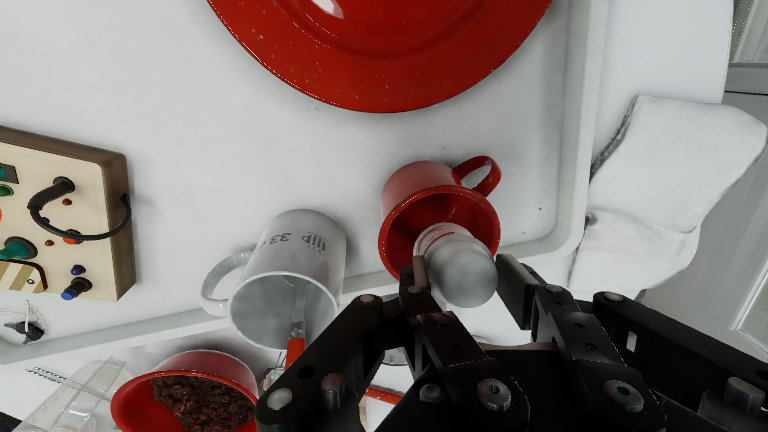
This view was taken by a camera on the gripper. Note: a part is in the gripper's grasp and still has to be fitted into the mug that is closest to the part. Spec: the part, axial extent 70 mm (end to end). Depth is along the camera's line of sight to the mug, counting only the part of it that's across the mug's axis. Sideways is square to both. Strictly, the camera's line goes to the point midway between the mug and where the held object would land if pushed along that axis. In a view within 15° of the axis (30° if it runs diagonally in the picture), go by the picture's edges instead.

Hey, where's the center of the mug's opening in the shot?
(440, 244)
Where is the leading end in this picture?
(445, 254)
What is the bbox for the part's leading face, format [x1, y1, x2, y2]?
[413, 222, 478, 286]
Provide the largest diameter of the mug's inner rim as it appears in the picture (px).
113
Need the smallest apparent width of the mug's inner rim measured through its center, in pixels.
92
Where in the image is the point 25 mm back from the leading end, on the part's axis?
(451, 261)
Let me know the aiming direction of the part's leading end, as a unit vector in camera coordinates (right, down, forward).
[0.05, -0.04, 1.00]
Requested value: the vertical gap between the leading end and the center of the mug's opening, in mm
13.9
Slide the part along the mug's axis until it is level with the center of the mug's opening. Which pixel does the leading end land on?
(440, 244)
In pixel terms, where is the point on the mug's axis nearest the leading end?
(444, 254)
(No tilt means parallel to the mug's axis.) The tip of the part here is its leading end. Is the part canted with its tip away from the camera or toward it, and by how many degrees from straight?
Tip away from the camera, 25°
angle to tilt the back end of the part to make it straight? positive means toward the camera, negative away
-25°
